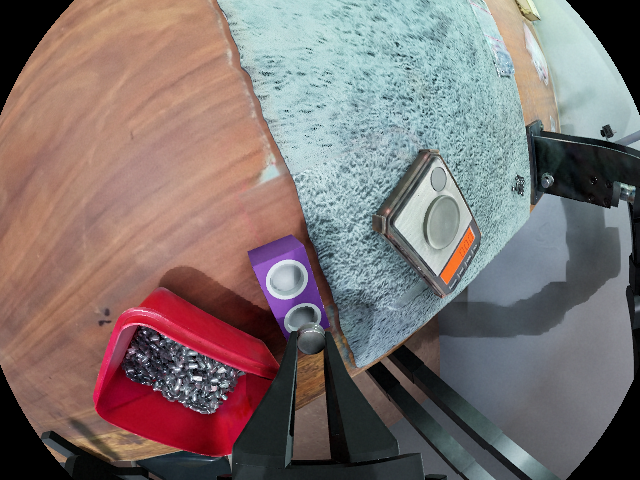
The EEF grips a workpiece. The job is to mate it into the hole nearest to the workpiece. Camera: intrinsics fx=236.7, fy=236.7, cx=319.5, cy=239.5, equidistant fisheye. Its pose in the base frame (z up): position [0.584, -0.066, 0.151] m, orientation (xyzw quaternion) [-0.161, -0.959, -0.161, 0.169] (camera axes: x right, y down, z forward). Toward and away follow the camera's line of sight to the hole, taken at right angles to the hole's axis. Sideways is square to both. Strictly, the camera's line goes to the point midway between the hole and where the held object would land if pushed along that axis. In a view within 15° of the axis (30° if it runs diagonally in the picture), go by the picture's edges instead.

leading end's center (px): (310, 334)
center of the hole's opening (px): (303, 319)
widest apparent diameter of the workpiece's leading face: 28 px
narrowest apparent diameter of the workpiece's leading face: 24 px
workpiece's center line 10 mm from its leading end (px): (311, 342)
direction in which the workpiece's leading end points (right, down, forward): [-0.06, -0.11, 0.99]
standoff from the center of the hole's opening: 15.4 mm
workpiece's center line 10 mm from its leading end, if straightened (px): (316, 343)
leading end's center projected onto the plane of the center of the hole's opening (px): (302, 320)
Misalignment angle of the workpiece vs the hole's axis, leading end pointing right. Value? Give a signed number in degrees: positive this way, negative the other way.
13
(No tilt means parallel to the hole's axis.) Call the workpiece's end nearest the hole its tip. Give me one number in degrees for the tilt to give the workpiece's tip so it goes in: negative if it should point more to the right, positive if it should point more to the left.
+13°
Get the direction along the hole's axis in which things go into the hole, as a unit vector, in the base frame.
[0.00, 0.00, -1.00]
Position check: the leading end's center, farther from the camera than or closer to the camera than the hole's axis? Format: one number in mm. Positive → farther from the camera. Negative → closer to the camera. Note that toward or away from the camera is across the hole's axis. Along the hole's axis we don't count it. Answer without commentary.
0.3
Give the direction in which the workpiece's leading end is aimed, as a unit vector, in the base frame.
[-0.26, 0.24, -0.93]
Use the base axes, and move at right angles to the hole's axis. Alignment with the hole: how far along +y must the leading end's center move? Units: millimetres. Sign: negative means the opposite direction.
-0.3
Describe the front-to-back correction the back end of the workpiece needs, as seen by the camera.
Leaning away from the camera
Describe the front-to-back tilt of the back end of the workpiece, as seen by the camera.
Leaning toward the camera
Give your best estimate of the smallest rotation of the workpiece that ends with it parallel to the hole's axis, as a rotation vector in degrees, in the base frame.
[-14, -15, 0]
